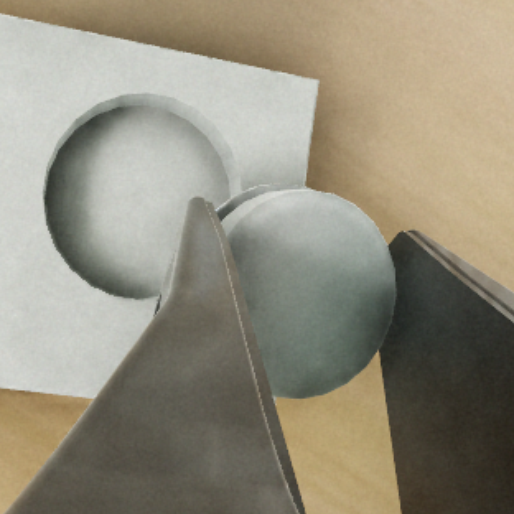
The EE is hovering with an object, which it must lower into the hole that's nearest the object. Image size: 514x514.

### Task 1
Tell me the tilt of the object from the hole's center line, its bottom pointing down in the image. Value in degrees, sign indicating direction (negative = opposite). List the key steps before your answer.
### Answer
Bottom at (275,284)
10 mm back along its center line: (298,293)
If it were straight, that would be at (294,284)
The difference has a component of 9.3 px down in the image
At about 7.08 px/mm, that's 9.3 / 7.08 = 1.3 mm
Its top leans asin(1.3 / 10) = 7° that way, so its bottom points up in the image
Answer: -7

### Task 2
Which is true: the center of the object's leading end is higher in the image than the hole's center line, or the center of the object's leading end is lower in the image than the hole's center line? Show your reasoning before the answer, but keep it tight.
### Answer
Bottom at (275,284), hole at (145,195)
Gap along the axis ≈ 2.6 mm
Pushed straight in, it lands at (271,284)
Its miss has a component of 87.0 px down in the image
Scale that way ≈ 6.43 px/mm
Offset = 87.0 / 6.43 = 13.5 mm
Answer: Lower

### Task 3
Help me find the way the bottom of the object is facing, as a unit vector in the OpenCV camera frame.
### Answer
[-0.27, -0.06, 0.96]
